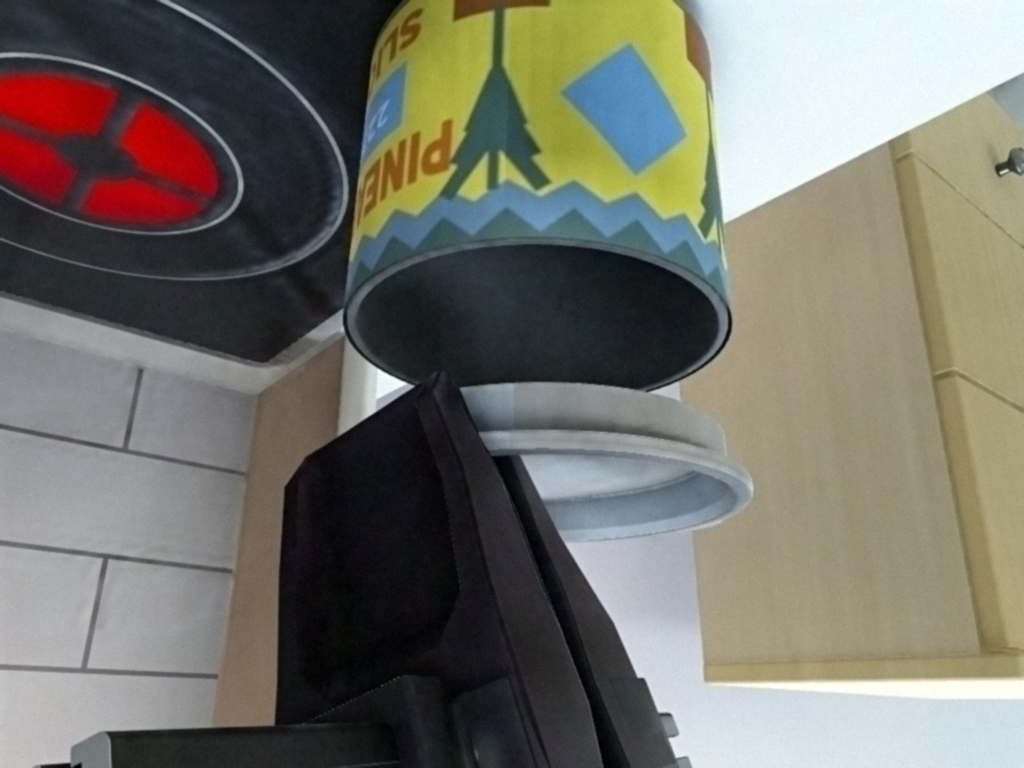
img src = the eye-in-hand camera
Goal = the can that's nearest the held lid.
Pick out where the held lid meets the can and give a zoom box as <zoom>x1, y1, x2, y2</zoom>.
<zoom>290, 20, 870, 600</zoom>
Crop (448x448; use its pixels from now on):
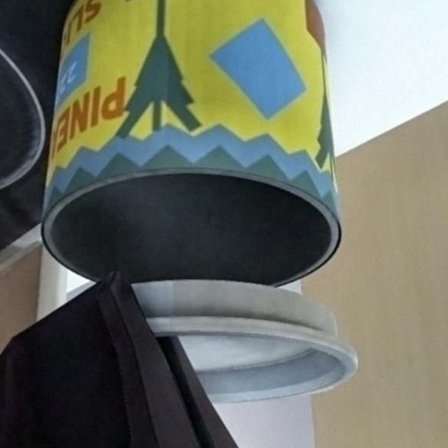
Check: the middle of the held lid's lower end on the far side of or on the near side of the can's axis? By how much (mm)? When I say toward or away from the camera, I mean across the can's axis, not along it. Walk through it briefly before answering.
Leading end at [192, 329], can at [189, 246]
Gap along the axis ≈ 17.6 mm
Pushed straight in, it lands at [193, 252]
Its miss has a component of 5.4 px to the far side
Scale that way ≈ 1.94 px/mm
Offset = 5.4 / 1.94 = 2.8 mm
So: 2.8 mm to the far side
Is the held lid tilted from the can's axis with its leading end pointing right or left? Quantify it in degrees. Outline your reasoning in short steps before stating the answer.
Leading end at [192, 329]
10 mm back along its center line: [192, 376]
If it were straight, that would be at [191, 376]
The difference has a component of 0.8 px right
At about 4.94 px/mm, that's 0.8 / 4.94 = 0.2 mm
Its tail end leans asin(0.2 / 10) = 1° that way, so its leading end points left
So: 1° left
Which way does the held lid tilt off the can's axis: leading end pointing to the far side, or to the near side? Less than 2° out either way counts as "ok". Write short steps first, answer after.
If it were straight, the held lid would be seen about 72° from end-on
It's seen about 73° from end-on
Its tail end leans 73 - 72 = 1° to the far side, so its leading end points to the near side
So: ok
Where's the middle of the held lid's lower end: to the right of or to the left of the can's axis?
right
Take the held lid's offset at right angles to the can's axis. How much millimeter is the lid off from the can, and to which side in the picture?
0.8 mm to the right
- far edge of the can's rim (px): [189, 295]
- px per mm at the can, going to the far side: 2.0
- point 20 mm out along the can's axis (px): [188, 336]
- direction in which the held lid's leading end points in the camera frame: [0.01, -0.93, 0.36]
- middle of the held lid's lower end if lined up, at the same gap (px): [188, 325]
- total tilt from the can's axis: 1°
